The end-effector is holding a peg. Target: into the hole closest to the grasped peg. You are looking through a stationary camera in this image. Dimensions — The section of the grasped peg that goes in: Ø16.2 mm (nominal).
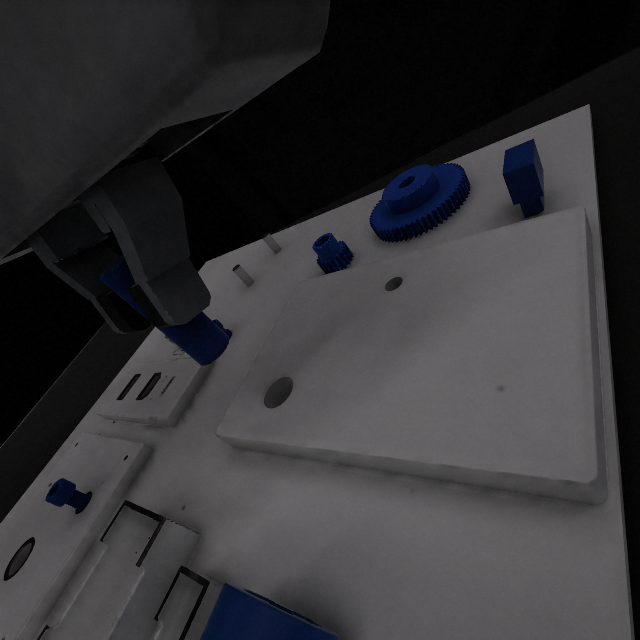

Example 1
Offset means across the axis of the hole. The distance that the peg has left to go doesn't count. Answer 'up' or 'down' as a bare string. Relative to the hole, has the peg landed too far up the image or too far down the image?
down

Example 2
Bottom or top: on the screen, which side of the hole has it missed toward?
bottom

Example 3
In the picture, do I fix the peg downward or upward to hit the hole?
Fix it upward in the picture.

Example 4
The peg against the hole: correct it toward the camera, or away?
toward the camera

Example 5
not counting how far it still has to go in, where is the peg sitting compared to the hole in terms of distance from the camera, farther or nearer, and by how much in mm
farther, 3.9 mm

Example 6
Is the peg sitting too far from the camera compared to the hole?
Yes
